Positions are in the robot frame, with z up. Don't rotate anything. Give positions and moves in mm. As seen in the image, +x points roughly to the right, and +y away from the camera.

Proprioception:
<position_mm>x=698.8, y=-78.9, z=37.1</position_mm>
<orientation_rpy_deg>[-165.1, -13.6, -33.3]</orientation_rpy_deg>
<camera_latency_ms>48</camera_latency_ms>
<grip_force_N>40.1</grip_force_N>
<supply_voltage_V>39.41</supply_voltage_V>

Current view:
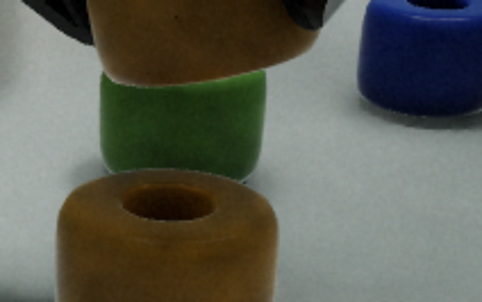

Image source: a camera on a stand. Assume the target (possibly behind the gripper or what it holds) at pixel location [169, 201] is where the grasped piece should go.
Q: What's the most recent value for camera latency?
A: 48 ms
